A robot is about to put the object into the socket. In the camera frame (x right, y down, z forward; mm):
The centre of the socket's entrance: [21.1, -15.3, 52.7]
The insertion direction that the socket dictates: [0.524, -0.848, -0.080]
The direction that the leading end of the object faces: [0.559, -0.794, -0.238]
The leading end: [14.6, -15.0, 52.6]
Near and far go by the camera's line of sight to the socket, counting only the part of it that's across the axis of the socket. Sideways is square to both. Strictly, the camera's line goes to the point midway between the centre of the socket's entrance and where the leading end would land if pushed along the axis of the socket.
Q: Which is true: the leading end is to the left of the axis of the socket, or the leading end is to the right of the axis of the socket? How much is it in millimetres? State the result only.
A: Left, 5 mm
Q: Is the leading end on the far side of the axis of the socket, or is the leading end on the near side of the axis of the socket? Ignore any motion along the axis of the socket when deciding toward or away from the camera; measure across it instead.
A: Near side
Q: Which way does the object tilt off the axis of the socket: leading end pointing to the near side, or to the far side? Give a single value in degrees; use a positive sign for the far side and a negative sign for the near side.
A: -9
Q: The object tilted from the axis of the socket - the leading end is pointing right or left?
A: Right
